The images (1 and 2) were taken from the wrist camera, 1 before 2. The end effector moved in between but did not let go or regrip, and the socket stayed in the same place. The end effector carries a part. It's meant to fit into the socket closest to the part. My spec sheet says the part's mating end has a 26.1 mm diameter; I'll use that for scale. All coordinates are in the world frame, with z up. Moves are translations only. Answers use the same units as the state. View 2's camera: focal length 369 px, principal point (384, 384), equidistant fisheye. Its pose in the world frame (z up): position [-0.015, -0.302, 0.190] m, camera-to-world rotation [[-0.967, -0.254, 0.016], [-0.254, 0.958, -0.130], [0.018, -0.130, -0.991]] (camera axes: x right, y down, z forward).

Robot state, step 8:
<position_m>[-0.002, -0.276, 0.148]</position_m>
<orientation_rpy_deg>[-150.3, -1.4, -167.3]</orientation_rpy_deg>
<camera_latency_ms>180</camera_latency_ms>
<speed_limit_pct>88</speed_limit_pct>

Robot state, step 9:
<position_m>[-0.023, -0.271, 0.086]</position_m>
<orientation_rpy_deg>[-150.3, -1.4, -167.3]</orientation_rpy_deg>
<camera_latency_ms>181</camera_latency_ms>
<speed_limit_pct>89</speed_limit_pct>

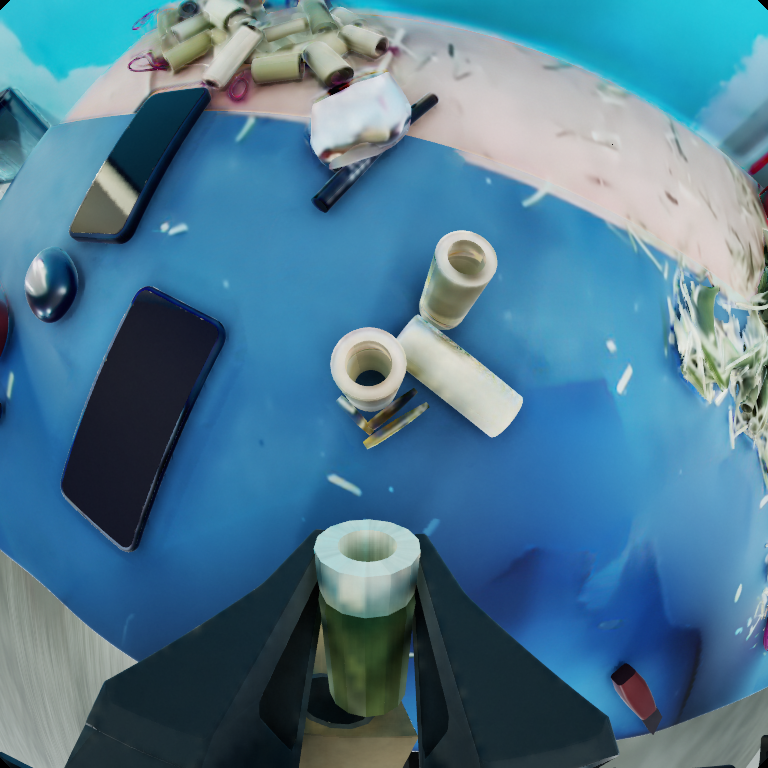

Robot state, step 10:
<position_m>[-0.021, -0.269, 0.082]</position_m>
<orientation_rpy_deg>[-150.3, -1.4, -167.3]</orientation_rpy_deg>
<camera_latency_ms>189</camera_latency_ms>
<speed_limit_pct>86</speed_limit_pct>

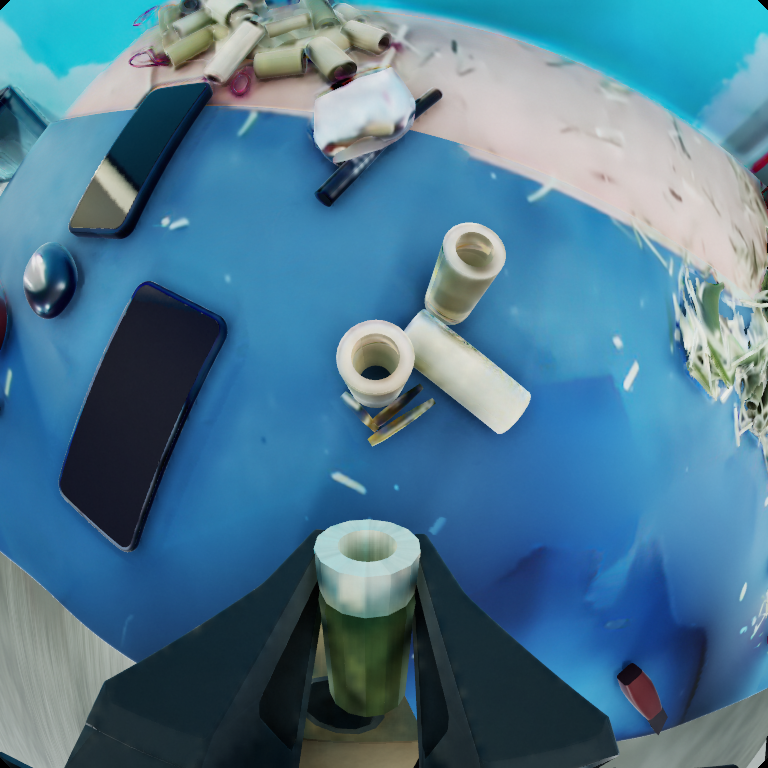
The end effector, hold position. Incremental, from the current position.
[0.000, 0.000, 0.000]
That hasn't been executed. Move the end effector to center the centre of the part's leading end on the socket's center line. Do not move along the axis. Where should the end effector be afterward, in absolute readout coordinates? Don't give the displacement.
[-0.014, -0.269, 0.082]
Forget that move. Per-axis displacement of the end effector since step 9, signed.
[0.002, 0.002, -0.004]
